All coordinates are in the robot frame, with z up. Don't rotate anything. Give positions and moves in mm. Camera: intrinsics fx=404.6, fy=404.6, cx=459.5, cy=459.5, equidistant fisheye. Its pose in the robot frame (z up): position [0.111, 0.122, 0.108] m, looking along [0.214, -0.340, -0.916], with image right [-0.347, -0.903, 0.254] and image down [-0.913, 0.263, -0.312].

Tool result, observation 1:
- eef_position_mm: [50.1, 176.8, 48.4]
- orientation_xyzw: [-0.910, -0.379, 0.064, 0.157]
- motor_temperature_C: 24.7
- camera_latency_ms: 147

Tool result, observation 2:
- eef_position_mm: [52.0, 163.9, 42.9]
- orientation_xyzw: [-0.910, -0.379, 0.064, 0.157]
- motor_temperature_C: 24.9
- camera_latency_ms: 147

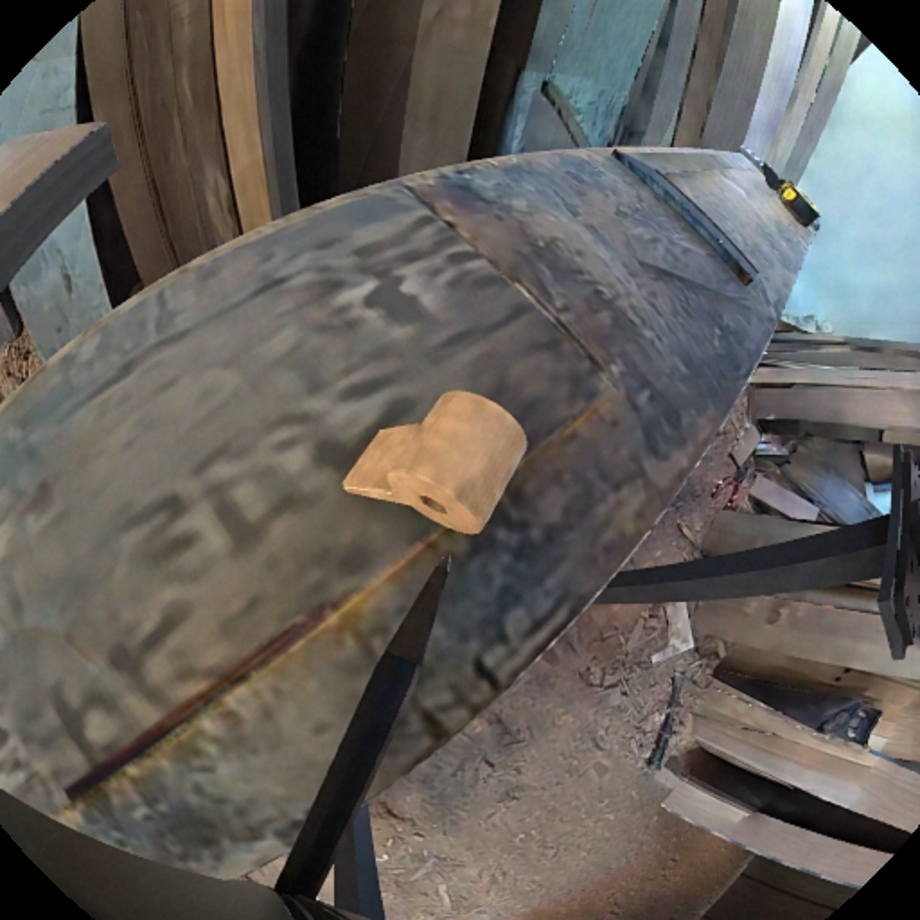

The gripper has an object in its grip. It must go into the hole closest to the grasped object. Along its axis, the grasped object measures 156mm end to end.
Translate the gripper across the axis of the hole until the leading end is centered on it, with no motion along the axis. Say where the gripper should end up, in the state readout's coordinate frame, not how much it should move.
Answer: [57.3, 168.2, 41.8]
